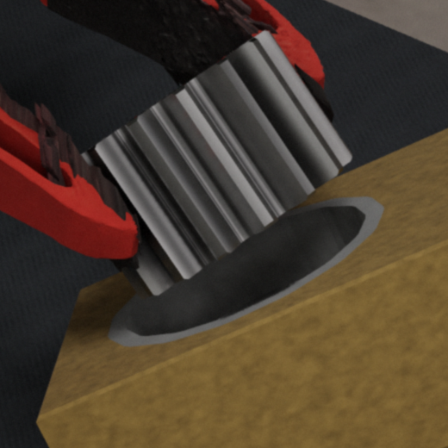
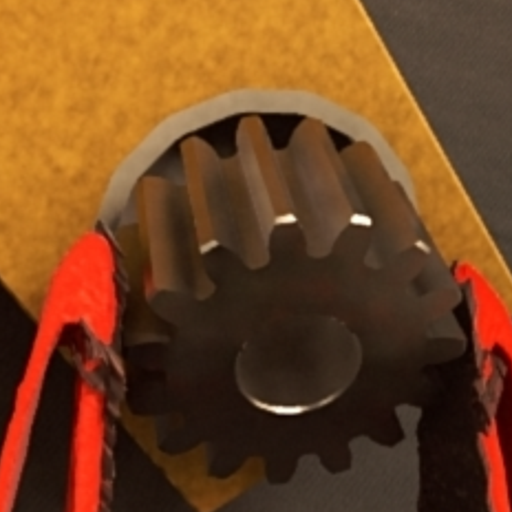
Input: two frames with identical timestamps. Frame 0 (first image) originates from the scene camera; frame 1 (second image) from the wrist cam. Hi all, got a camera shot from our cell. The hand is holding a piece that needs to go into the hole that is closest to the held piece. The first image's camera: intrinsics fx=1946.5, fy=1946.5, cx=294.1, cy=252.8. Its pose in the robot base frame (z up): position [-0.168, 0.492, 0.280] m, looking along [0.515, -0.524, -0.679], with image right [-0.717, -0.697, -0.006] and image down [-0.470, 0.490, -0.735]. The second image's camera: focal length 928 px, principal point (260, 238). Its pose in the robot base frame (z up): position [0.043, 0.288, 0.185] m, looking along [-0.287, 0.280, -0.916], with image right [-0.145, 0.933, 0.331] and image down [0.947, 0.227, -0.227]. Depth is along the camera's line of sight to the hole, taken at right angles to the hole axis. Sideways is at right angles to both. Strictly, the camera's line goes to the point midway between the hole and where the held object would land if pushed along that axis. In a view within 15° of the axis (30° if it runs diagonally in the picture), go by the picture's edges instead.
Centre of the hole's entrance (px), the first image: (244, 268)
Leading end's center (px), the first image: (247, 228)
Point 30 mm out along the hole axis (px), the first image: (167, 109)
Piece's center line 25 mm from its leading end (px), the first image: (162, 103)
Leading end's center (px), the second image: (264, 247)
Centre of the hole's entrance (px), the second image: (261, 254)
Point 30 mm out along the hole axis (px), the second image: (307, 345)
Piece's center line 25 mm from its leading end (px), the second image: (298, 361)
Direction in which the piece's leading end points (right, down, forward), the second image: [-0.16, -0.55, 0.82]
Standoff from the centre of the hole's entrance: 6.6 mm
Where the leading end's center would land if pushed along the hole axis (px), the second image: (256, 231)
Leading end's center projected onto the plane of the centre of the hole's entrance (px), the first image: (264, 262)
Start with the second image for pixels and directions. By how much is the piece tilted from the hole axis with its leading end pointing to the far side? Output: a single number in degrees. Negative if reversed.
-10.6
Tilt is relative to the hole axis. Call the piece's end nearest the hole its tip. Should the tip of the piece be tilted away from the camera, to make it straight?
Yes
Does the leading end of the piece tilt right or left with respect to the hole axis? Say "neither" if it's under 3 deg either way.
Right
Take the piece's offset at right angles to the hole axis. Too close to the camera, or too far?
Too close.
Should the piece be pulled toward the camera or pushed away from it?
pushed
